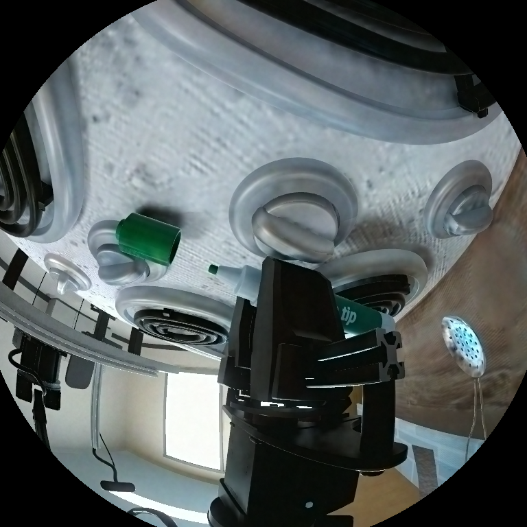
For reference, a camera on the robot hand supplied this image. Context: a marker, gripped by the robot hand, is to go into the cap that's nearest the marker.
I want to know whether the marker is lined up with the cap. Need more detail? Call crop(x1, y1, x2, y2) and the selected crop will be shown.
crop(130, 190, 280, 340)
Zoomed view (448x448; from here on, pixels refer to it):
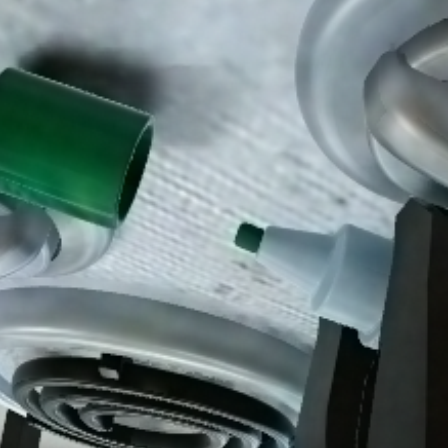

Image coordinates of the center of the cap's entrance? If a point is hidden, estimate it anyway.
(135, 173)

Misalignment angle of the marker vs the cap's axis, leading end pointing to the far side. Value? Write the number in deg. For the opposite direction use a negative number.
2

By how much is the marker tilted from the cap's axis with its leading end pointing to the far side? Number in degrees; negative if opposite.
2

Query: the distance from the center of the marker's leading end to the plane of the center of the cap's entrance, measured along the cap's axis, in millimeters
16.4 mm

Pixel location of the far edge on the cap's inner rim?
(141, 176)

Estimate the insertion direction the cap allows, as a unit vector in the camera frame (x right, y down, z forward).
[-0.91, -0.30, -0.29]

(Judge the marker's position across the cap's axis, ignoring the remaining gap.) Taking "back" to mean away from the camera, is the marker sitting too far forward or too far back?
too far forward

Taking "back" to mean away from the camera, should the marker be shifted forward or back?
back

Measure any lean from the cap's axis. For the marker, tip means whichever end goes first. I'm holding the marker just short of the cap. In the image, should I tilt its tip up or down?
Down

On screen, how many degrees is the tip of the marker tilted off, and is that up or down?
3°, up

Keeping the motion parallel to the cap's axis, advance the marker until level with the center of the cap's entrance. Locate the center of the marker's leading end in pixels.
(124, 195)

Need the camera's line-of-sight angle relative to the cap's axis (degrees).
81 degrees

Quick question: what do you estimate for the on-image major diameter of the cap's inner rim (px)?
100 px

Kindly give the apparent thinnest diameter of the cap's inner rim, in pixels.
15 px

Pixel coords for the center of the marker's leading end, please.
(236, 232)

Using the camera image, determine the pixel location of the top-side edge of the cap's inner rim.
(151, 125)
